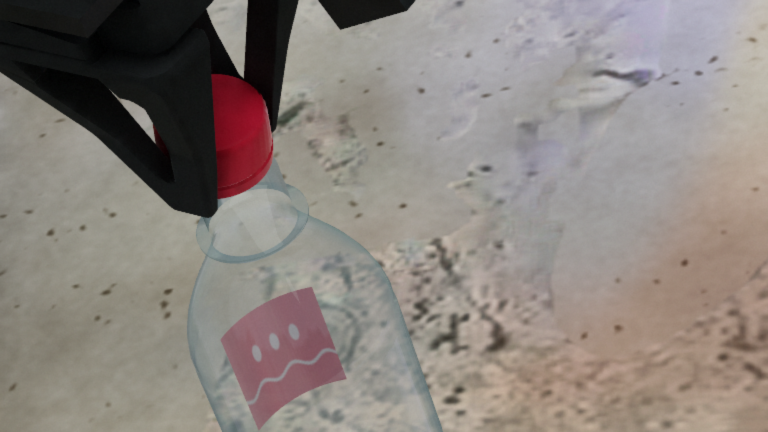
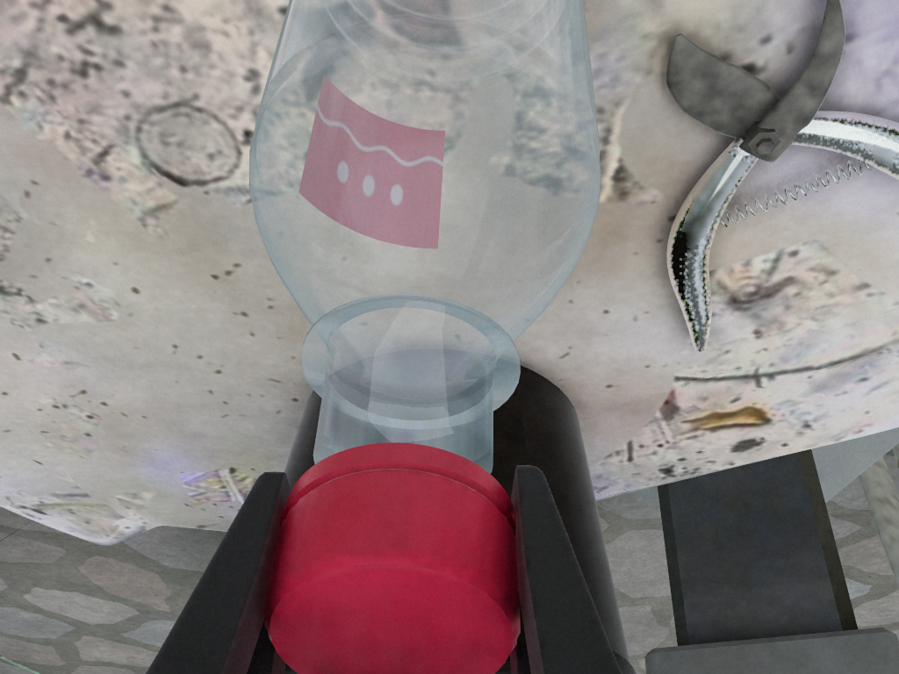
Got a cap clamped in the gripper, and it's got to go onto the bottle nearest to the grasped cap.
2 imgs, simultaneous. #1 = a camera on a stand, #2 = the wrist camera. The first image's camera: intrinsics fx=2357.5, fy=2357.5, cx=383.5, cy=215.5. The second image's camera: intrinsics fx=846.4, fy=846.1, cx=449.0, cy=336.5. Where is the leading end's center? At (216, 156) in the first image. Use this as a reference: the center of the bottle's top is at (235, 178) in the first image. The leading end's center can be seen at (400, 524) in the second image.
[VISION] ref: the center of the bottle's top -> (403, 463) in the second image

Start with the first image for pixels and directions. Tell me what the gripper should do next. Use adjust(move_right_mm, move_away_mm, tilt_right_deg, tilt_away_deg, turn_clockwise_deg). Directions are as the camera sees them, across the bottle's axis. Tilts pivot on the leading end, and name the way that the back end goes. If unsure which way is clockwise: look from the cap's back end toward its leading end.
adjust(2.7, -3.0, -9, 11, 0)
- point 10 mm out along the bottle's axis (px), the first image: (224, 151)
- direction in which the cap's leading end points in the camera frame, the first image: [0.05, 0.66, 0.75]
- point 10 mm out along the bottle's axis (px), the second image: (397, 530)
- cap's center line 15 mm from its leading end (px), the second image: (393, 619)
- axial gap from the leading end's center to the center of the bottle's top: 7.2 mm
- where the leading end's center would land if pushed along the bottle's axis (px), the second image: (404, 477)
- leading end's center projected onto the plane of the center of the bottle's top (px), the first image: (224, 176)
